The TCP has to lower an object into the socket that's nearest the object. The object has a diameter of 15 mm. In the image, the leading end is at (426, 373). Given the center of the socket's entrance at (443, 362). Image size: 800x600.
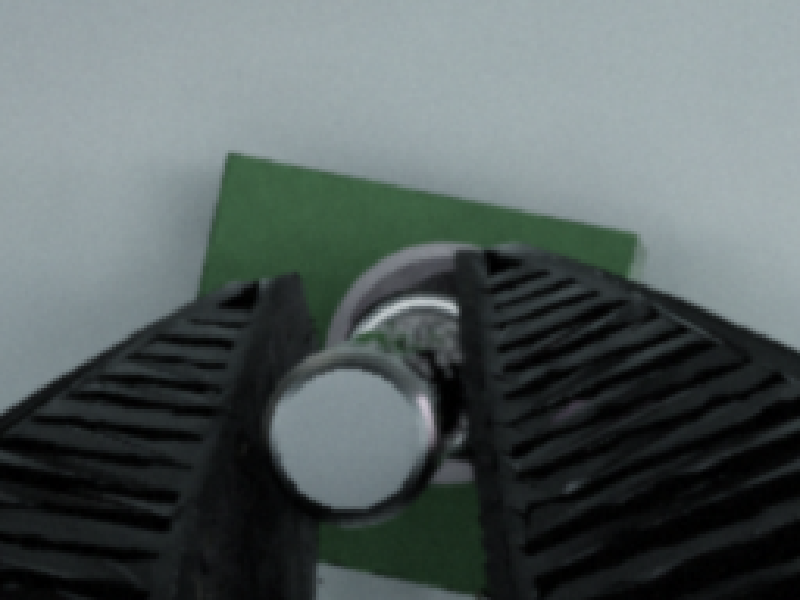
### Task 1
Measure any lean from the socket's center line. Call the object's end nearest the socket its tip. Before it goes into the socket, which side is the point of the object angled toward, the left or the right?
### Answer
It's angled toward the left.
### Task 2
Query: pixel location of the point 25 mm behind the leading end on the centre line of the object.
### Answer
(399, 396)
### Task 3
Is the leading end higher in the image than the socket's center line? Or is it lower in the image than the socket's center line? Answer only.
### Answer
lower
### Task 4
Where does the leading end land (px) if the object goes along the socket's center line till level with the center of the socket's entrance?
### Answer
(430, 373)
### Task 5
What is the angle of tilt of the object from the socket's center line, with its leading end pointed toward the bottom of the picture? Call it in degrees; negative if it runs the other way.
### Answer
-4
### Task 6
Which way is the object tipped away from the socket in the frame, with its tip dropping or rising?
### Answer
rising
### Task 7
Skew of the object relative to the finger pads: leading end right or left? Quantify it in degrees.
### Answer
0 degrees
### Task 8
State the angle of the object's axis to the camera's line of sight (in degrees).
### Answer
6
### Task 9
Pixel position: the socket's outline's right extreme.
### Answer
(549, 362)
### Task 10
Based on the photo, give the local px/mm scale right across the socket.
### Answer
11.4
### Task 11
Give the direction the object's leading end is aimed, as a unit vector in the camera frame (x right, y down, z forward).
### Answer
[0.03, -0.01, 1.00]
